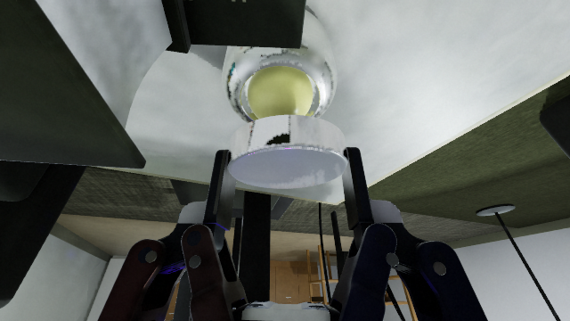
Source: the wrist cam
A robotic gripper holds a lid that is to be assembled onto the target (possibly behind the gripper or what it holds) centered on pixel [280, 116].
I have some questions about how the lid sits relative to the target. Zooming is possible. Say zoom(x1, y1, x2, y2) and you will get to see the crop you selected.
zoom(210, 50, 370, 210)
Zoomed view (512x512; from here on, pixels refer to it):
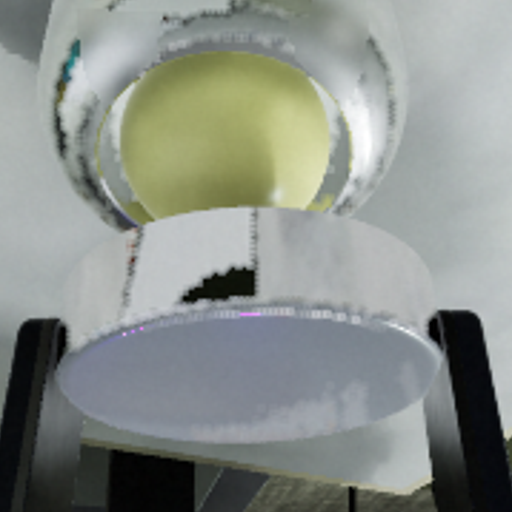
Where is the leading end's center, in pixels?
[247, 313]
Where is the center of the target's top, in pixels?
[226, 212]
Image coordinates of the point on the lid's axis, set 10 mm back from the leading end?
[249, 365]
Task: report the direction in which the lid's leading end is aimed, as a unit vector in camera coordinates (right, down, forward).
[-0.03, -0.92, 0.40]
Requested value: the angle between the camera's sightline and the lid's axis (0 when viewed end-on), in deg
63
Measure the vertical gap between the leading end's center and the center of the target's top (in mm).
21
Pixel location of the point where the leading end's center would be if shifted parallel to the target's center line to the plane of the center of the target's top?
[243, 225]
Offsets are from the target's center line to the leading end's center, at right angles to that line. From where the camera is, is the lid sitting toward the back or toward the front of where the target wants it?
back
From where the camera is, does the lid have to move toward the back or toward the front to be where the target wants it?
front
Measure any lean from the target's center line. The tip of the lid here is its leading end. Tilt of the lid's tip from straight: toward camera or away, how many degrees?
Toward, 9°
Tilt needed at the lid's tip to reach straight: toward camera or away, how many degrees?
Away, 9°
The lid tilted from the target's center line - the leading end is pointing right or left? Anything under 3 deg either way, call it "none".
none
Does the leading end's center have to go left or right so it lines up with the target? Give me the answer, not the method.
Left
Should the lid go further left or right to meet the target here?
left
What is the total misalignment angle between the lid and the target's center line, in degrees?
9
